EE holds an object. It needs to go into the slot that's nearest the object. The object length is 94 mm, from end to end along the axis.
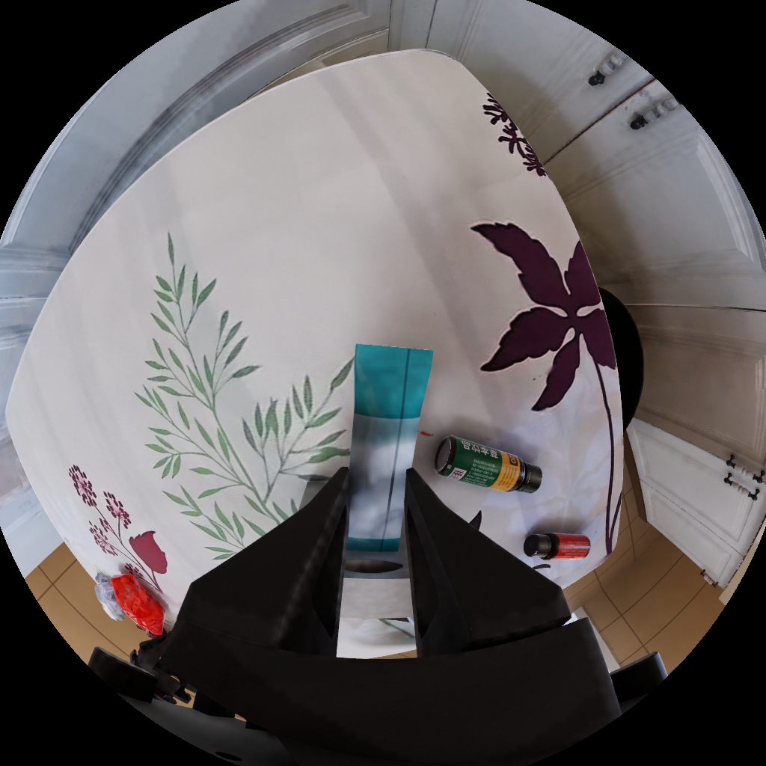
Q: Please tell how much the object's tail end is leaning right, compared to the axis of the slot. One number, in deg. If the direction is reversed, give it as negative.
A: 1
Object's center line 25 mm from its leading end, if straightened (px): (374, 510)
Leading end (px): (370, 550)
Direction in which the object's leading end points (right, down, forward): [-0.10, 0.96, 0.27]
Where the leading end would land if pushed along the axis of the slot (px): (370, 551)
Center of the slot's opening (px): (369, 566)
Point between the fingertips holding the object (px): (377, 479)
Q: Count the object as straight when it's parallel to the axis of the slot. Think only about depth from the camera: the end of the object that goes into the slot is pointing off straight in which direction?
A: Away from the camera
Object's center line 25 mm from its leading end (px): (375, 513)
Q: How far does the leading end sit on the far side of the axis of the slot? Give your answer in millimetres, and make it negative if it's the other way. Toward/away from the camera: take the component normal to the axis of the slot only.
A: 10
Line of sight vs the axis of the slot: 41°
